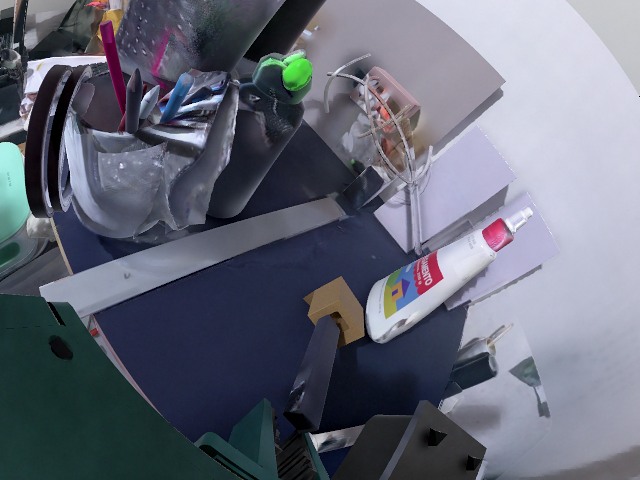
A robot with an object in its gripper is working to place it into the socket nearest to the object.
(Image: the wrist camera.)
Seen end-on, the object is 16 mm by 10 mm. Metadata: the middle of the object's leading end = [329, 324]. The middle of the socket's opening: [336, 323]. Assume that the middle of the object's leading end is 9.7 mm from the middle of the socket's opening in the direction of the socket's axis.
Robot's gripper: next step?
Swing the object's tail end 3 deg right and 3 deg to the far side, pivoting on its leading end. Shift the object 5.4 mm right and 4.3 mm to the far side. Then push it straight in.
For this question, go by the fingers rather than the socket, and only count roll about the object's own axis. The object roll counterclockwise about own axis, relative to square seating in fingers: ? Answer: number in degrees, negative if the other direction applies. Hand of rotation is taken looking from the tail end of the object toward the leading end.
-14
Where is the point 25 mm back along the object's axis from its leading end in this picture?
[323, 343]
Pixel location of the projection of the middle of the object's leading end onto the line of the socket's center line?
[335, 330]
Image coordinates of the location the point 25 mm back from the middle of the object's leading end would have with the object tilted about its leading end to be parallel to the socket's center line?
[325, 346]
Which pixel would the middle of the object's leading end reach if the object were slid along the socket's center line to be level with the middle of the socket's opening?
[330, 317]
